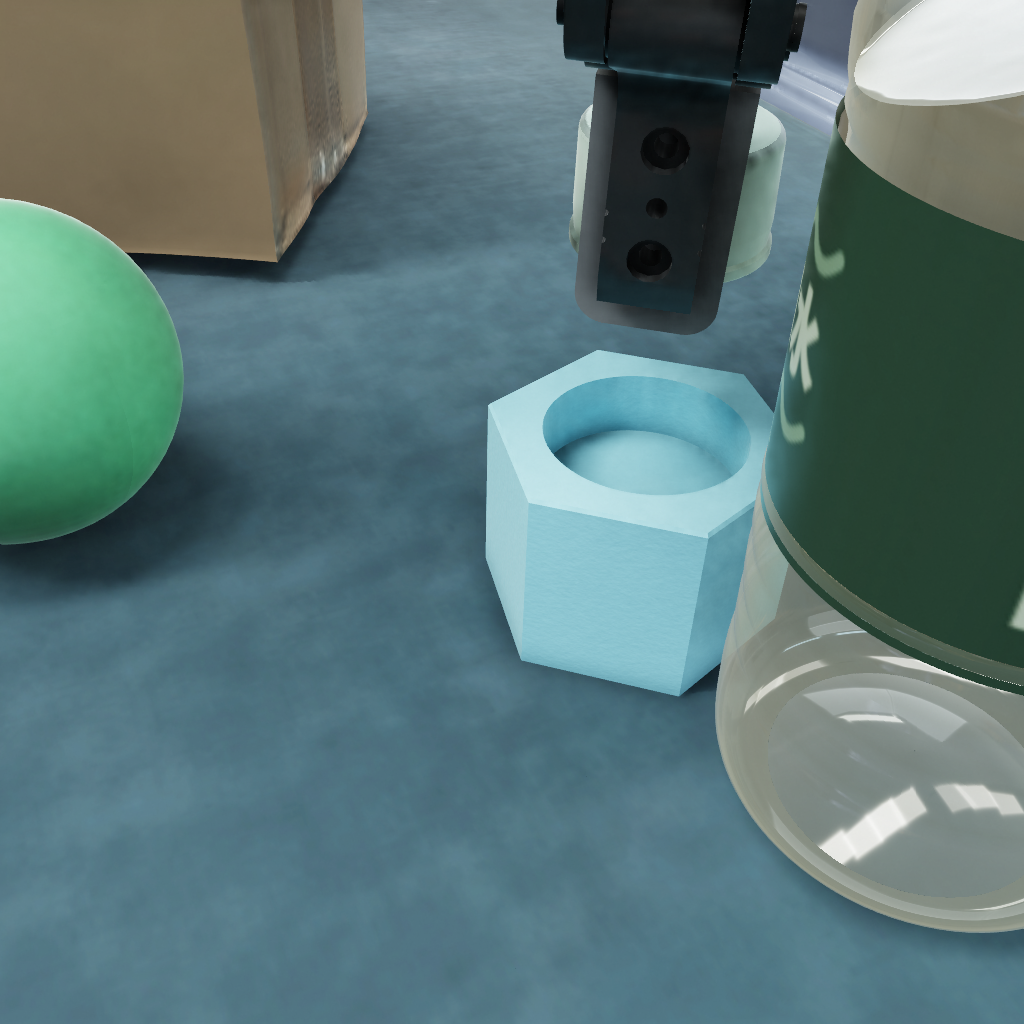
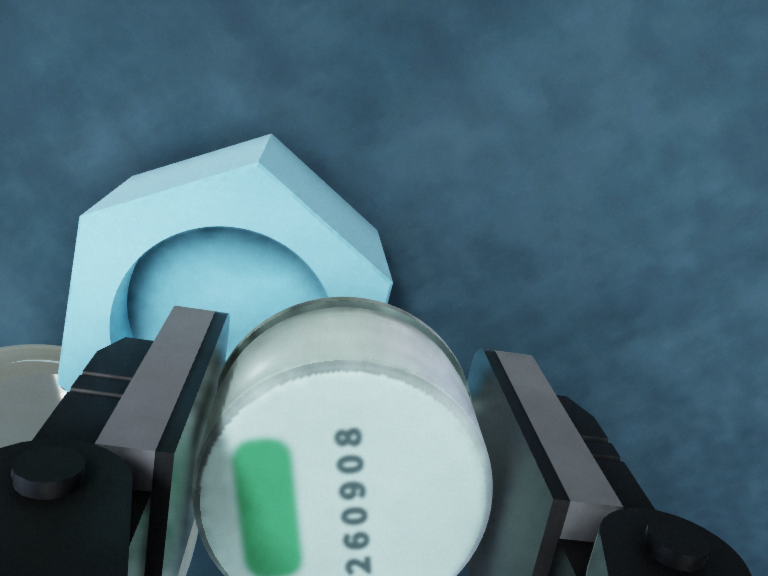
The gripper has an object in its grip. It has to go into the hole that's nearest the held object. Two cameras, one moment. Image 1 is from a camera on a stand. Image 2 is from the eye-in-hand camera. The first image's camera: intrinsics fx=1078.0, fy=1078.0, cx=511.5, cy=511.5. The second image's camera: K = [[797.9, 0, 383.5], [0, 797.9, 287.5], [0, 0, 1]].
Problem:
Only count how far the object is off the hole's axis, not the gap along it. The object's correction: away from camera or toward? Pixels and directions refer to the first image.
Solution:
Toward the camera.
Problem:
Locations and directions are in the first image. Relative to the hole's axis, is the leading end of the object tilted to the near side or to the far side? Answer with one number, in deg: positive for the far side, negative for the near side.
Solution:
1
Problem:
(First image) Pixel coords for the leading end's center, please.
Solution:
(668, 239)
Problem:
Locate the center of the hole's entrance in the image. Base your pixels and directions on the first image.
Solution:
(646, 431)
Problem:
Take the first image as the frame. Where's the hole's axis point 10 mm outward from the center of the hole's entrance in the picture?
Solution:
(652, 381)
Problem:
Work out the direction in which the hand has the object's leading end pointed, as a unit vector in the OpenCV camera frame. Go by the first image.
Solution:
[-0.02, 0.77, 0.64]
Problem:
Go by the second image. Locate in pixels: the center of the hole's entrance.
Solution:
(223, 334)
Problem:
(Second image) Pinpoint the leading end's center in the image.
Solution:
(342, 418)
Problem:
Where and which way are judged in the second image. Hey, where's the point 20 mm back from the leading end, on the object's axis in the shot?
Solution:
(344, 503)
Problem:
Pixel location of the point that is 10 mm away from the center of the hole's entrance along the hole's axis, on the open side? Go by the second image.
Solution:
(216, 359)
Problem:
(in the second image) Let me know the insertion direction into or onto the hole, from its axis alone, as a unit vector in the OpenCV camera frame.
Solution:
[-0.08, -0.30, 0.95]
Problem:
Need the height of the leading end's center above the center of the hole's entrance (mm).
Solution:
26.7 mm
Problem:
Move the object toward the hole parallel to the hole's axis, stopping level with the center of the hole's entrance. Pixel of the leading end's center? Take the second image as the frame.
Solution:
(337, 343)
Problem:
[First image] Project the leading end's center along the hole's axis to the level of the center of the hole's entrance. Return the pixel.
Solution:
(651, 375)
